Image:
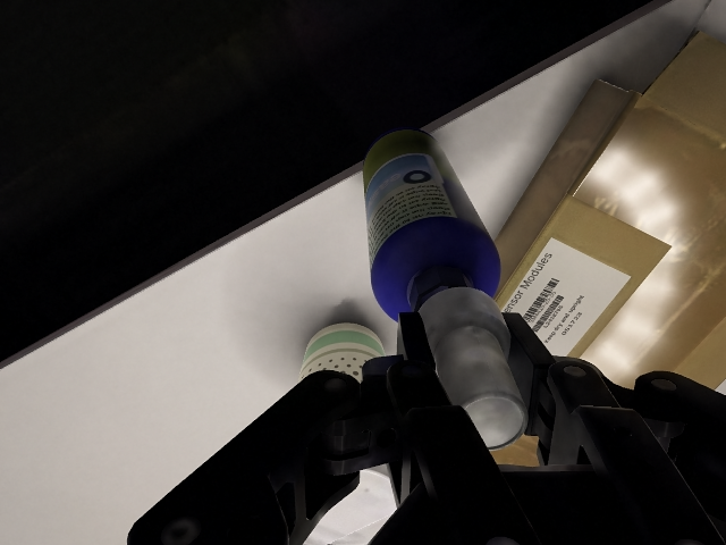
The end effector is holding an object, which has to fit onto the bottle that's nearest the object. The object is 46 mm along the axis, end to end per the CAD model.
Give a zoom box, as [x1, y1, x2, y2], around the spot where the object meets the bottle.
[330, 230, 570, 470]
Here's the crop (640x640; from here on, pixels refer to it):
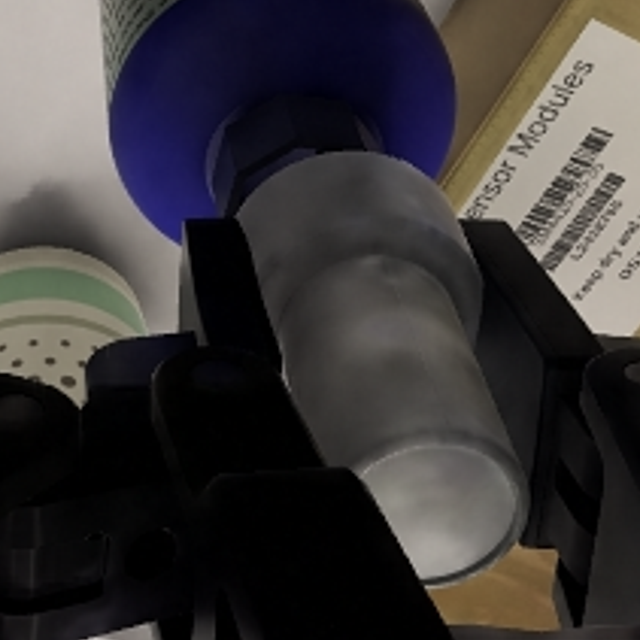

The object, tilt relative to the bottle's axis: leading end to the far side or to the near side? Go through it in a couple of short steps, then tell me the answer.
If it were straight, the object would be seen about 38° from end-on
It's seen about 34° from end-on
Its rear end leans 38 - 34 = 4° to the near side, so its leading end points to the far side
Final answer: far side

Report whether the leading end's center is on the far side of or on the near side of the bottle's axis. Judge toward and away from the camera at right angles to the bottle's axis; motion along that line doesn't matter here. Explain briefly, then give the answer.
Leading end at (341, 254), bottle at (309, 213)
Gap along the axis ≈ 12.7 mm
Pushed straight on, it lands at (322, 196)
Its miss has a component of 12.4 px to the near side
Scale that way ≈ 6.27 px/mm
Offset = 12.4 / 6.27 = 2.0 mm
Final answer: near side
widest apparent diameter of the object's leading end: 238 px
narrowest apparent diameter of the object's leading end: 199 px
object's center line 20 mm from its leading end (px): (374, 351)
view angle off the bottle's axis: 36°
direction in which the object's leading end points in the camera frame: [-0.01, -0.44, 0.90]
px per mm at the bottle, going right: 7.7
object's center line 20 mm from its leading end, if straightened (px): (376, 361)
